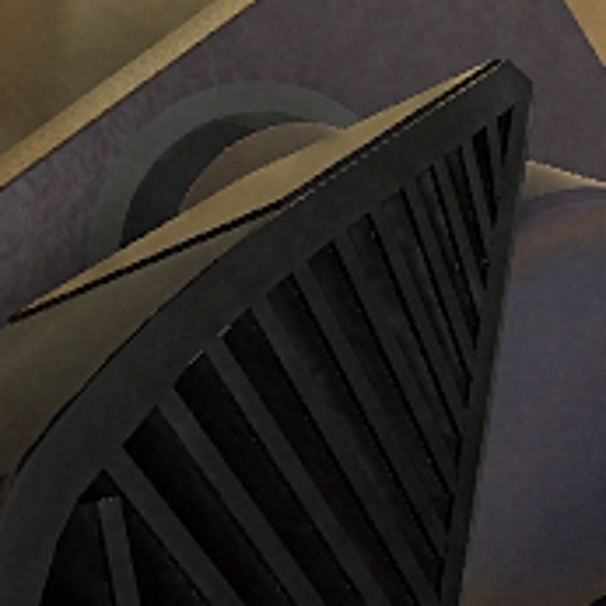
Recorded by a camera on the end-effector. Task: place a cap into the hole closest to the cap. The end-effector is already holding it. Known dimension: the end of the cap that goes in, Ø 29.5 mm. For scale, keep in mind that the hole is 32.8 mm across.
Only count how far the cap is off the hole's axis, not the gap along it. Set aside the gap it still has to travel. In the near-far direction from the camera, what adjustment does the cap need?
Move it farther from the camera.

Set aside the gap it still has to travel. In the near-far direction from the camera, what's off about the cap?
It's too near the camera.

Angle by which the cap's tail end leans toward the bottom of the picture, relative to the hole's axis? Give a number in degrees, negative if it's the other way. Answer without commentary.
12

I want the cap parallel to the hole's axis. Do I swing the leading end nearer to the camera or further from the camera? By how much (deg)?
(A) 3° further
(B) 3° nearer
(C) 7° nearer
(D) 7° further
D

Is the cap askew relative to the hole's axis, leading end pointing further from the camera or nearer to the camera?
Nearer

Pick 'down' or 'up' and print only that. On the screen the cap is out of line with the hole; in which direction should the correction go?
down

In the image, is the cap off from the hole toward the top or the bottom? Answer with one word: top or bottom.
top

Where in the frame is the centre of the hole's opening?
(266, 257)

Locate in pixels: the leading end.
(294, 252)

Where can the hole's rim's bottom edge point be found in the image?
(240, 403)

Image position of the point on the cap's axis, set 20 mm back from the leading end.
(392, 315)

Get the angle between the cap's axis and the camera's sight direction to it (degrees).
30°

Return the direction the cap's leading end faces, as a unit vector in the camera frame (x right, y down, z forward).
[-0.52, -0.23, 0.82]

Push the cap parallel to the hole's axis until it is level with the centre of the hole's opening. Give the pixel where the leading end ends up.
(247, 245)
